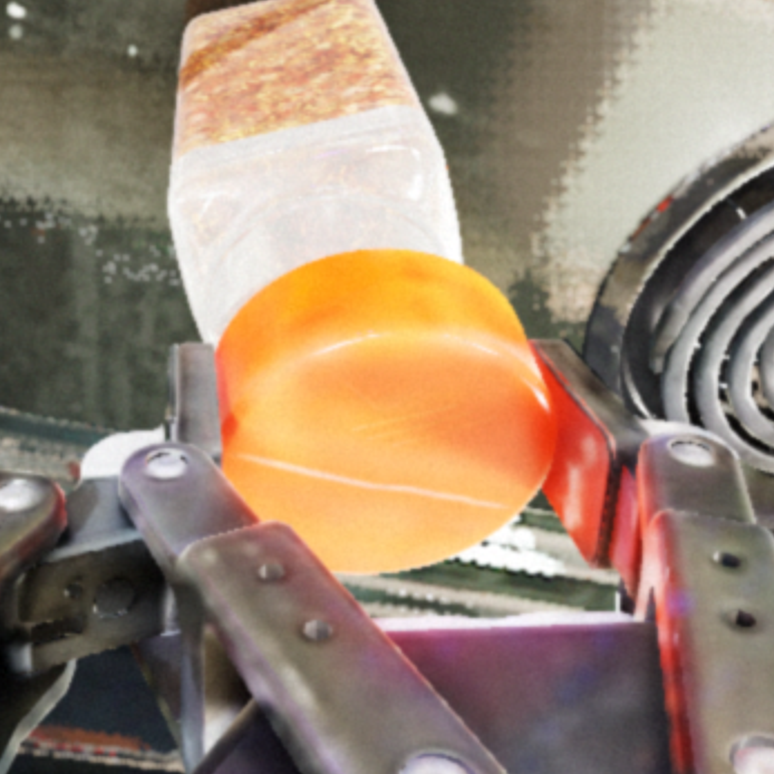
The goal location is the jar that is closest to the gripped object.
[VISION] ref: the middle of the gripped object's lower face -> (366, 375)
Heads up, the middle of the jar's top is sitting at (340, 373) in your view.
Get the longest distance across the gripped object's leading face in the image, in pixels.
317

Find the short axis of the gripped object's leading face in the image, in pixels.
232

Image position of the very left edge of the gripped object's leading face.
(211, 405)

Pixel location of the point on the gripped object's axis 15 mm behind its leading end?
(380, 437)

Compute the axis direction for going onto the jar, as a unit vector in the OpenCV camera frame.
[-0.04, -0.53, 0.85]

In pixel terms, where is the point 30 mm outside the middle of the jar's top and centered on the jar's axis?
(361, 492)

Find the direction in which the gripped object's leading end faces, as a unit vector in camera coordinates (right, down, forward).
[-0.07, -0.58, 0.81]

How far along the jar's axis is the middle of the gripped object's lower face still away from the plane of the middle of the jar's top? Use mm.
6 mm

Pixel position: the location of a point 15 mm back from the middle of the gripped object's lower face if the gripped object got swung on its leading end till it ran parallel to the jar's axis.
(378, 433)

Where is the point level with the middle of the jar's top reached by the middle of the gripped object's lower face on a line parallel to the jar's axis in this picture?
(361, 354)

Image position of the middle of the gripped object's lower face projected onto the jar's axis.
(344, 395)

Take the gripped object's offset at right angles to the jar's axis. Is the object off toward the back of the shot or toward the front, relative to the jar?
Toward the front

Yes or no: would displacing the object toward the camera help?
No

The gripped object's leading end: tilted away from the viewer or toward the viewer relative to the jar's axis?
toward

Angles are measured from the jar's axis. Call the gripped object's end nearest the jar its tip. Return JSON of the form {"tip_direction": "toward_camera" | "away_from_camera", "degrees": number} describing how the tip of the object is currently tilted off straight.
{"tip_direction": "toward_camera", "degrees": 4}
